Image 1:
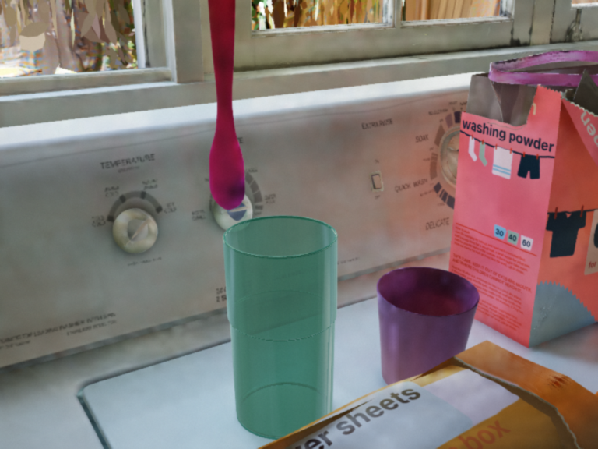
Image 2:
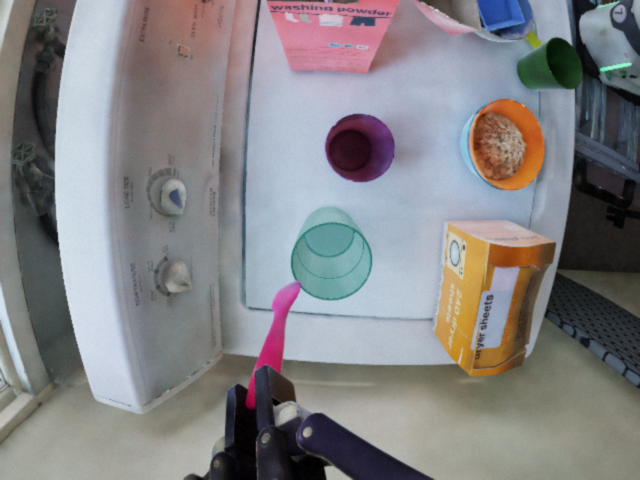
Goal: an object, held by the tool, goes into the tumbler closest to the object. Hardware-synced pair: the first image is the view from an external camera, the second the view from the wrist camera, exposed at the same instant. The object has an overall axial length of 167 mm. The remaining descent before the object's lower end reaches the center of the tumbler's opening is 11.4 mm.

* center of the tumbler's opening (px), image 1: (280,235)

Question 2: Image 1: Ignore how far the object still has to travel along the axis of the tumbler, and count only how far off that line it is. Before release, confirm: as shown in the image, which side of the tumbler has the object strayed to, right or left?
Left

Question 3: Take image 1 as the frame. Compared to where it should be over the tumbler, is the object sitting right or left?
left
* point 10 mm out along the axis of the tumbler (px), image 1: (280,221)
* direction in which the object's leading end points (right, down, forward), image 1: [0.00, 0.94, 0.35]
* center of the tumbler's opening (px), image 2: (331,262)

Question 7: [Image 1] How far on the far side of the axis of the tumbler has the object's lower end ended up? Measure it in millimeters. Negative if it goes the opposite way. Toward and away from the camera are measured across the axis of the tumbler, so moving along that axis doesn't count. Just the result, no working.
+24.5
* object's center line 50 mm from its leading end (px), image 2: (283,306)
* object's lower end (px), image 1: (227,209)
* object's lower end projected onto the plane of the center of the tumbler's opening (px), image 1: (228,224)
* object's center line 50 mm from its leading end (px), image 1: (225,139)

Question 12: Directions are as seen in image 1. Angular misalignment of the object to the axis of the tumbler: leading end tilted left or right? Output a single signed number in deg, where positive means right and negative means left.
-1
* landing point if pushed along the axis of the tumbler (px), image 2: (290,280)
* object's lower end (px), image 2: (289,284)
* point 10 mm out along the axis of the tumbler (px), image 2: (331,265)

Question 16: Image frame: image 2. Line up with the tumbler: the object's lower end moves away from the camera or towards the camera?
towards

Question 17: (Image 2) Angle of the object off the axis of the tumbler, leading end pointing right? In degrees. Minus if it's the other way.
0
